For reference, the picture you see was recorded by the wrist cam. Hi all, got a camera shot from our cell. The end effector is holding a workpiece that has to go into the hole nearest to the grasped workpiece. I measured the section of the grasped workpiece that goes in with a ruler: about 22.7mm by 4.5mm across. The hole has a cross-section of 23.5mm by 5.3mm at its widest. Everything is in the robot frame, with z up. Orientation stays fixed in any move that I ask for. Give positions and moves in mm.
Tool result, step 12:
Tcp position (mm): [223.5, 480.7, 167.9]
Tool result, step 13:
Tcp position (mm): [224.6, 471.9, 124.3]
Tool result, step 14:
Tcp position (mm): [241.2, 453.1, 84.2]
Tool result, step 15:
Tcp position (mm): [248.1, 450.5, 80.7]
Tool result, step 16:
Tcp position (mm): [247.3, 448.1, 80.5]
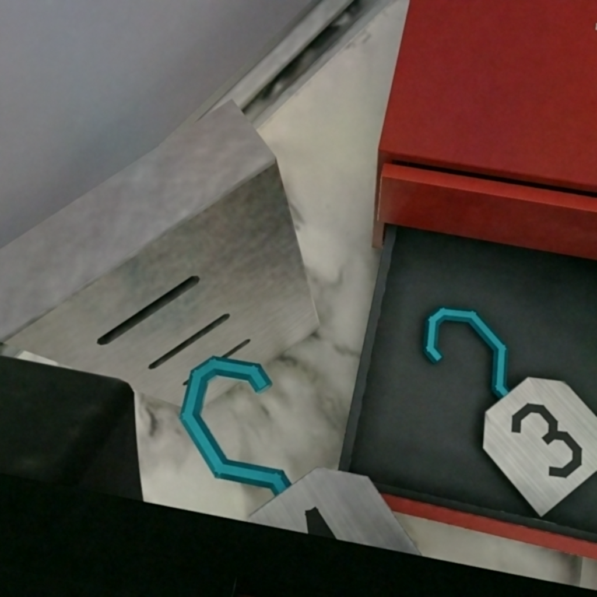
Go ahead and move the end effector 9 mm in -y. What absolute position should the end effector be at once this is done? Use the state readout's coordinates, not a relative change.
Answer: [247.3, 439.1, 80.5]
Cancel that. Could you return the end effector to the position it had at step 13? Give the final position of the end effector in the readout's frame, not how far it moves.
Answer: [224.6, 471.9, 124.3]
